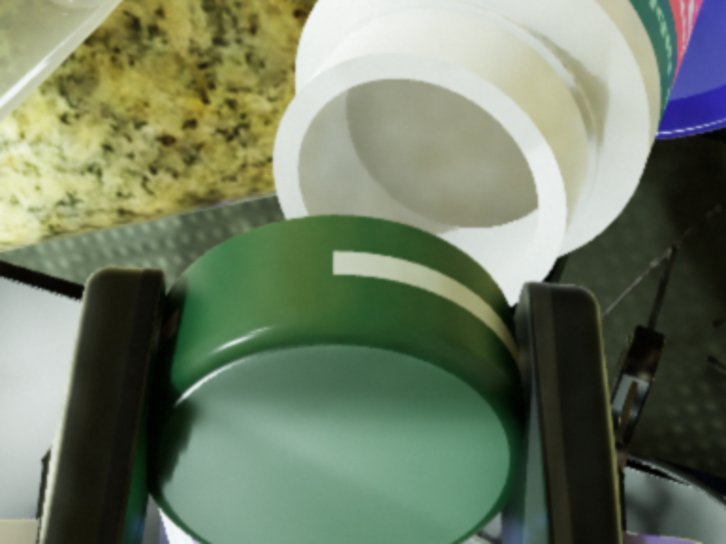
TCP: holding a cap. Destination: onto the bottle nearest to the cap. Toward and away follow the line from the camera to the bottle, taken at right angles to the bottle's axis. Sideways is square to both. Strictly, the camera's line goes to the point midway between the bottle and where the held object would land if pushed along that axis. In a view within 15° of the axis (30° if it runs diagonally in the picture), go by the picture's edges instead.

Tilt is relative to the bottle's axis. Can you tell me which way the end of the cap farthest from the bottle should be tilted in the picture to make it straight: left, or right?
Left

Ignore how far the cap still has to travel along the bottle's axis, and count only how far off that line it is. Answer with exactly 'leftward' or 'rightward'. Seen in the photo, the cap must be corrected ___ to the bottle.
leftward

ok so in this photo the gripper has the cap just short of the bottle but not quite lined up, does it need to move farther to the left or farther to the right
farther to the left

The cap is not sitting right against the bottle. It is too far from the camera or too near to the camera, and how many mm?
Too far from the camera, by 2 mm.

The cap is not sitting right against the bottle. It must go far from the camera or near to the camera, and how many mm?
Near to the camera, by 2 mm.
